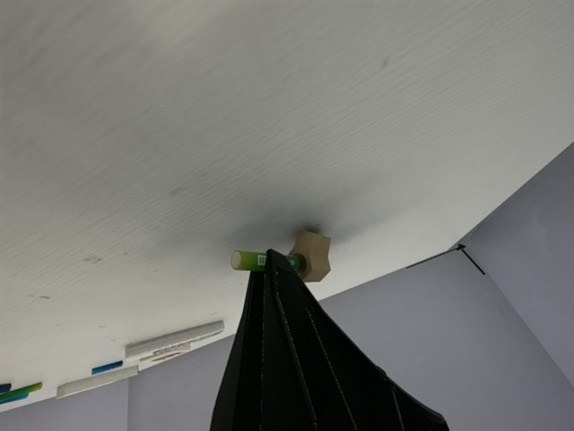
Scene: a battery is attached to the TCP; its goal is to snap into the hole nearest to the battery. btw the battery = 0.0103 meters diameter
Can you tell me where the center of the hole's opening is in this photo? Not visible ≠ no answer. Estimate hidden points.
(297, 263)

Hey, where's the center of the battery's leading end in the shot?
(294, 263)

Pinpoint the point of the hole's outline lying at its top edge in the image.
(297, 252)

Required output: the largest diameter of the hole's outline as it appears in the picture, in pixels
23

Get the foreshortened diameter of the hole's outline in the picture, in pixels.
18

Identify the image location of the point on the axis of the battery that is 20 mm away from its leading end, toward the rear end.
(271, 262)

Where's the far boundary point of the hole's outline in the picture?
(288, 263)

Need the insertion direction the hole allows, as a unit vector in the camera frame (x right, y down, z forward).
[0.62, 0.20, 0.76]

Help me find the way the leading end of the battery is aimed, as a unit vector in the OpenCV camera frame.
[0.68, 0.20, 0.70]

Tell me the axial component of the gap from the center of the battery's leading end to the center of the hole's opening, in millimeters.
3.4

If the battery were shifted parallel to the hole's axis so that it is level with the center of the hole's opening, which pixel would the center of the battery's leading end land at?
(297, 263)

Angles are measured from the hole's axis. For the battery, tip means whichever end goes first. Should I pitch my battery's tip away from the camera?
Yes.

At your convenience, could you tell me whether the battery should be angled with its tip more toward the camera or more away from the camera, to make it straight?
Away

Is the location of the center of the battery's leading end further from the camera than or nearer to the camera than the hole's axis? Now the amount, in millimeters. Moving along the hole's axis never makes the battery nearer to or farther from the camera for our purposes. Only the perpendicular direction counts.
0.4 mm nearer

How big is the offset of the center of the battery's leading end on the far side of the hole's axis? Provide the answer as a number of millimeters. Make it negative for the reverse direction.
-0.4
